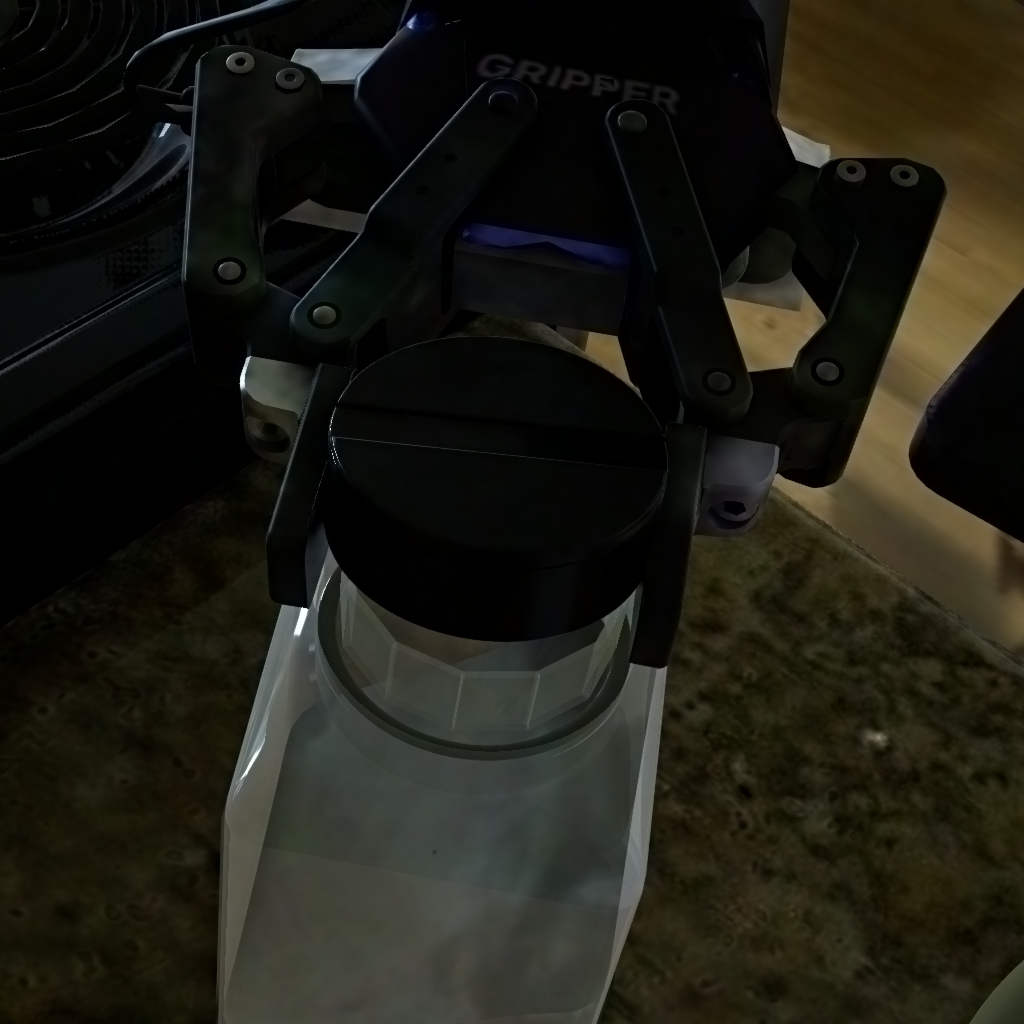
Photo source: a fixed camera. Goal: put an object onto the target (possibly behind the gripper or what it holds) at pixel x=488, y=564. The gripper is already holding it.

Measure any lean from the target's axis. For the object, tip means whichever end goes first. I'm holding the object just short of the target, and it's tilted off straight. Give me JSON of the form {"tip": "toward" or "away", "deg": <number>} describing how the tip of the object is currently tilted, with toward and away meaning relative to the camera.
{"tip": "toward", "deg": 6}
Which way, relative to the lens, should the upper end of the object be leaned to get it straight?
Toward the lens
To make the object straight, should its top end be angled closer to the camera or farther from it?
It should be angled closer to the camera.
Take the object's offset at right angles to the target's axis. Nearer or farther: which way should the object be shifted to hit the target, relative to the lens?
Nearer
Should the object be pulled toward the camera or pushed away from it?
pulled
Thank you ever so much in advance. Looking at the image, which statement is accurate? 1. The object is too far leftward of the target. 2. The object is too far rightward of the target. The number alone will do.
1
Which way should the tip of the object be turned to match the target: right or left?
Left
